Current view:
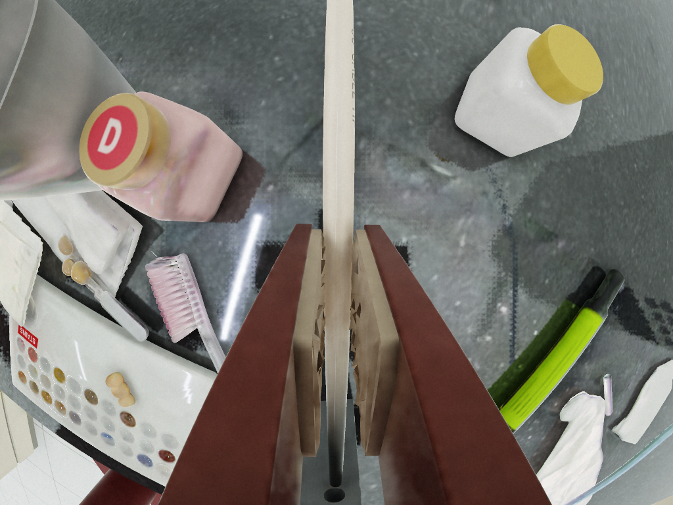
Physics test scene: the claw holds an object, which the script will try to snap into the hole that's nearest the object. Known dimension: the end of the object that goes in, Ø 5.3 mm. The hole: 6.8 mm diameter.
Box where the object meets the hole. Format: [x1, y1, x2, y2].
[260, 365, 400, 505]
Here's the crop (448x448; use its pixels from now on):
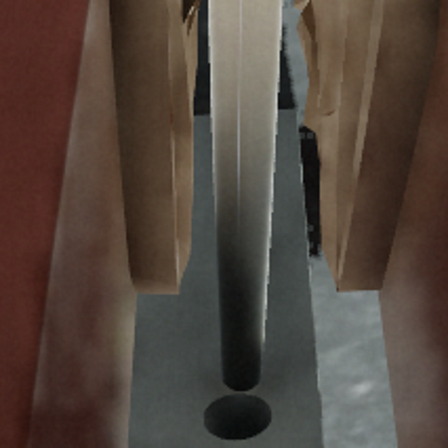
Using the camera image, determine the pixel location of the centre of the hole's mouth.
(237, 416)
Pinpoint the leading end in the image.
(241, 383)
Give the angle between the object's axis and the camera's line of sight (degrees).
36
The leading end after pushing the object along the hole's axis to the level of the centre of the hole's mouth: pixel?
(241, 385)
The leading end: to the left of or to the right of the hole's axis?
Right
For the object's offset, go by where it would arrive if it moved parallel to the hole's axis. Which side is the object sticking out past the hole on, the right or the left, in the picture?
right
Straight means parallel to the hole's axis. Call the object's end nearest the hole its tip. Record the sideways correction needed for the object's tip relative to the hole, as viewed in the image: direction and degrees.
Right, 4°
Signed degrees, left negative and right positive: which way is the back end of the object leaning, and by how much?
+4°
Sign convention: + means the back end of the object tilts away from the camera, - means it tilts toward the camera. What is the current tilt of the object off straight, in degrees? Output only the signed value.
-9
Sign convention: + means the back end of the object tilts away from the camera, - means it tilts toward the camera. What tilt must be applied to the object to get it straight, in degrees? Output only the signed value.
+9
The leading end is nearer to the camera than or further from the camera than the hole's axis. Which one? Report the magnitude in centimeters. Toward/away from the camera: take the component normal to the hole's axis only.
0.5 cm further
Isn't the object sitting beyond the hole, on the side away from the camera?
Yes
